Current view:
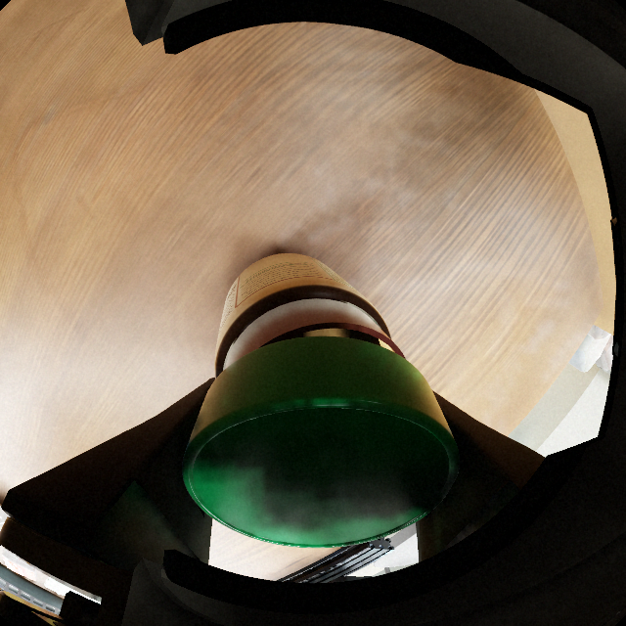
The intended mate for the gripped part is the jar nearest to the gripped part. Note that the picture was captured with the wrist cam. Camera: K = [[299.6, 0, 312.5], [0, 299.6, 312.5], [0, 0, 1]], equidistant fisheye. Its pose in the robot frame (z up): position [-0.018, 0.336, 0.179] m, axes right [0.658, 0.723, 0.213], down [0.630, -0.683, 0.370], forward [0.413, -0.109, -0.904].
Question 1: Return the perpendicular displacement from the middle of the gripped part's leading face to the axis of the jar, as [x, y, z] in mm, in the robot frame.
[-0.1, 4.0, 0.0]
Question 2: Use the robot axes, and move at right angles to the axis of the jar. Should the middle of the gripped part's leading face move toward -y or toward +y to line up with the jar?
+y
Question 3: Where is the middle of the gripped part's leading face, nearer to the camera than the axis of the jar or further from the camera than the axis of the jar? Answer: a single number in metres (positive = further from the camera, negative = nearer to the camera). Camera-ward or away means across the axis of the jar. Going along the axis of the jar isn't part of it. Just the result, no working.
0.0020
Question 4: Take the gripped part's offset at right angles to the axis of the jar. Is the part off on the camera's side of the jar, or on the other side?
the other side
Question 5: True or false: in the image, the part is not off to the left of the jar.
False
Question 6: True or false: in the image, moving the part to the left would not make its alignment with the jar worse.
False
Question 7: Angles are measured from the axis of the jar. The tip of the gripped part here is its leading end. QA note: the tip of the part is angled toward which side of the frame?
Right
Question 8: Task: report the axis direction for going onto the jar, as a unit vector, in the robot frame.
[0.00, 0.00, -1.00]
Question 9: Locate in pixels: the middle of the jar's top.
(322, 412)
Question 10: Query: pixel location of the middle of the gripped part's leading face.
(319, 439)
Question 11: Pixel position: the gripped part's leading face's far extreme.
(341, 496)
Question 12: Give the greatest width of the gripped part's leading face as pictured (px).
233 px
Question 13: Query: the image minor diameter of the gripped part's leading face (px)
162 px
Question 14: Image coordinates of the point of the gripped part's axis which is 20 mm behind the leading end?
(322, 499)
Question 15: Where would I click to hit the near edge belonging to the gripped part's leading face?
(284, 339)
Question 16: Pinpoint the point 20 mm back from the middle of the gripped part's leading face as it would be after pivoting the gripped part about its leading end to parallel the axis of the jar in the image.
(339, 496)
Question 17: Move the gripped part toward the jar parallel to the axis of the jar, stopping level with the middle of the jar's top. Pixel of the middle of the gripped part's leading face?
(313, 420)
